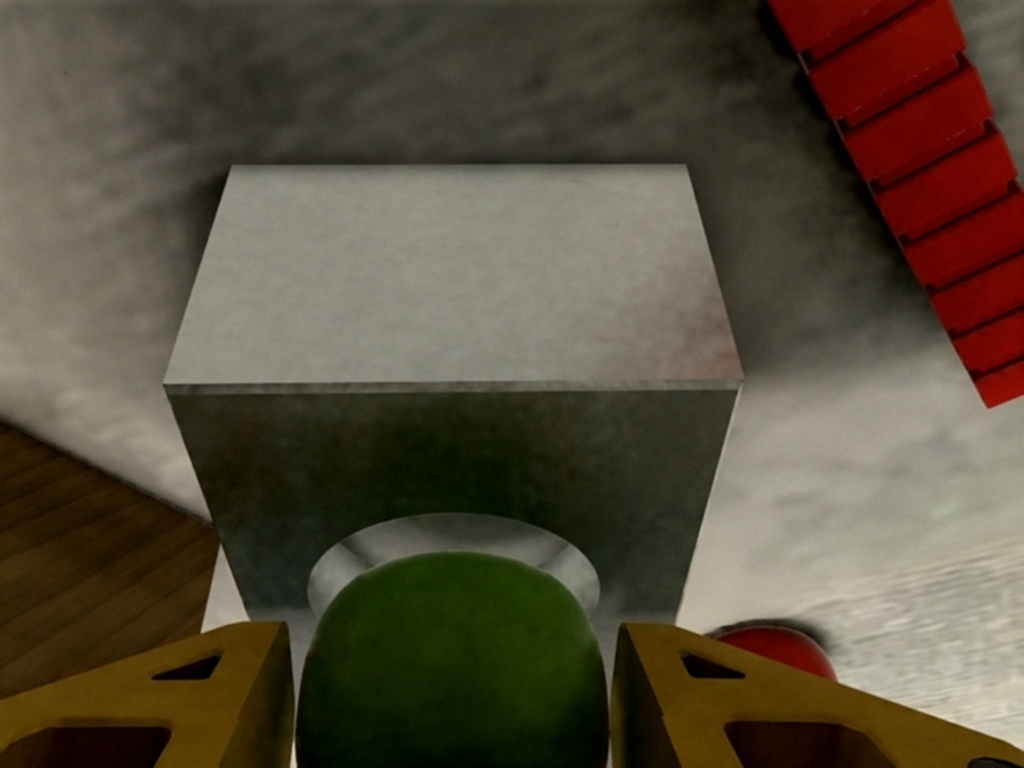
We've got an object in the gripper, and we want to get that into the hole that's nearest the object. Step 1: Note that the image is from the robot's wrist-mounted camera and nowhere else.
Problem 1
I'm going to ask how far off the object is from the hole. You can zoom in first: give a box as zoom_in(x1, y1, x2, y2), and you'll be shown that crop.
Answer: zoom_in(170, 158, 780, 768)
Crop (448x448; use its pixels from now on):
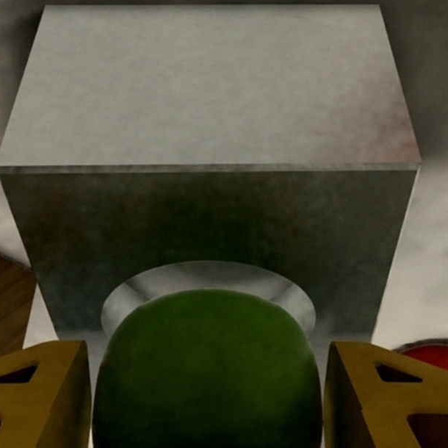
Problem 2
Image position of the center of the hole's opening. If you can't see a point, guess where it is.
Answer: (209, 323)
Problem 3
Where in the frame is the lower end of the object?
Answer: (210, 333)
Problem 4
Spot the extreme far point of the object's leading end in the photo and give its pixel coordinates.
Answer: (209, 375)
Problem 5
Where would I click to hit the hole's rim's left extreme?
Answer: (101, 323)
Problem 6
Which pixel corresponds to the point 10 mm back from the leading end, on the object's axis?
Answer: (208, 404)
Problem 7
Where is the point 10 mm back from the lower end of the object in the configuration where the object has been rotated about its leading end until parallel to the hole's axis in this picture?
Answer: (209, 403)
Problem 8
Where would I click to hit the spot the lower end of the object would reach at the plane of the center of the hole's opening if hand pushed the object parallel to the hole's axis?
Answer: (210, 303)
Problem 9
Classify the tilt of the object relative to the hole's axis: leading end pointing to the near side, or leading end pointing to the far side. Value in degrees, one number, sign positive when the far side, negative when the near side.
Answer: -1.2
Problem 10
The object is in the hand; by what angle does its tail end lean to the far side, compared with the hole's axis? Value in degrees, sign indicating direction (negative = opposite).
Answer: 1.2
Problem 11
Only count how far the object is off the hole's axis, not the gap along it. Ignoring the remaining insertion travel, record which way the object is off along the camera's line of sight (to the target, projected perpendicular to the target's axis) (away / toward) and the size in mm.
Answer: Toward, 5.4 mm
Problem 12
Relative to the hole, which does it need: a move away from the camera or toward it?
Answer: away
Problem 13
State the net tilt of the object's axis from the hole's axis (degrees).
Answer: 1.3
